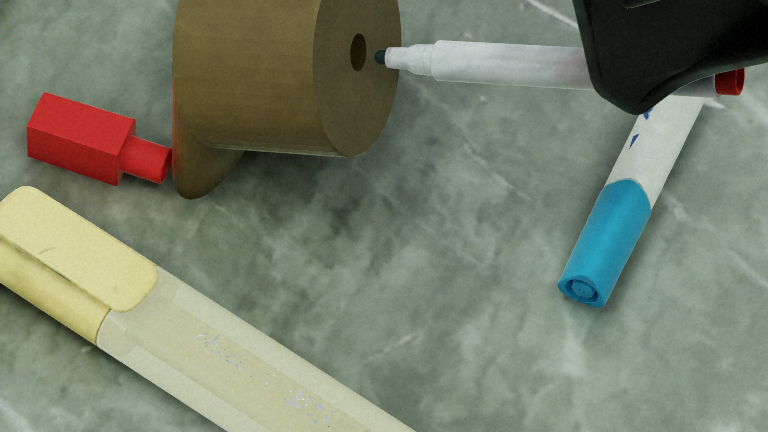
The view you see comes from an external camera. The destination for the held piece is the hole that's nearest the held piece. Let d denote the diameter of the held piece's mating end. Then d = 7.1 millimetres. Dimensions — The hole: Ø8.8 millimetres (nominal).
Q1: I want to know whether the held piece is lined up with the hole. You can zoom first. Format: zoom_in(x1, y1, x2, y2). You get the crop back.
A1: zoom_in(290, 0, 510, 220)
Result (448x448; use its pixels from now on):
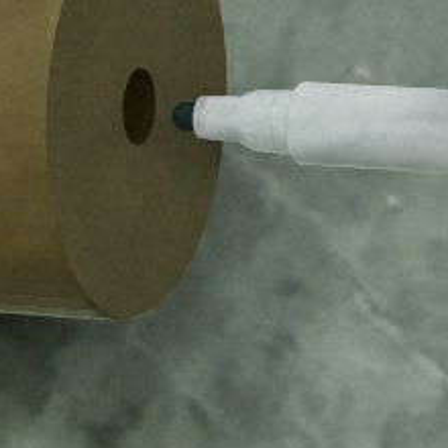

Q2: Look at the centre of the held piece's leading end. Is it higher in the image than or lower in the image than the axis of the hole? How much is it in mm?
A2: lower, 0.8 mm

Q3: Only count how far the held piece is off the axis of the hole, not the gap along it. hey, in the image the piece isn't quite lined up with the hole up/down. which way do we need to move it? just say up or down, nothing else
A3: up

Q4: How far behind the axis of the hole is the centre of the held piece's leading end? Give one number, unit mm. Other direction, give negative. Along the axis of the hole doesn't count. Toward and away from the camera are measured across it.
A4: -3.7

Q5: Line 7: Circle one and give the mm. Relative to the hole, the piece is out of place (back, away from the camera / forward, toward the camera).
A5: Forward, toward the camera, 3.7 mm

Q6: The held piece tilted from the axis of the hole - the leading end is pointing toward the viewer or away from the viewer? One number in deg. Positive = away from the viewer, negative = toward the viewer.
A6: -2

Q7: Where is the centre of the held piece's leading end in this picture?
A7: [172, 115]

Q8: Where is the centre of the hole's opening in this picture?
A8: [139, 106]

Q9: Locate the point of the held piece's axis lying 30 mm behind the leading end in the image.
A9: [421, 129]

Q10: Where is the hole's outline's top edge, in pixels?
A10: [141, 67]

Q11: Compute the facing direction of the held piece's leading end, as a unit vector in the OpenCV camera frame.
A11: [-0.92, -0.07, 0.39]

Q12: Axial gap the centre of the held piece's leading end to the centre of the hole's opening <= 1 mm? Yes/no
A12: no

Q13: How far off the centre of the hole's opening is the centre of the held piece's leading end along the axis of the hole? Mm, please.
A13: 5.9 mm

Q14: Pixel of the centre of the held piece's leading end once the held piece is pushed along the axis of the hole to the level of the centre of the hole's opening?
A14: [125, 112]

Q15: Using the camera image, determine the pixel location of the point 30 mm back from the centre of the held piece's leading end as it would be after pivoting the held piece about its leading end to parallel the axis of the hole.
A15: [418, 129]
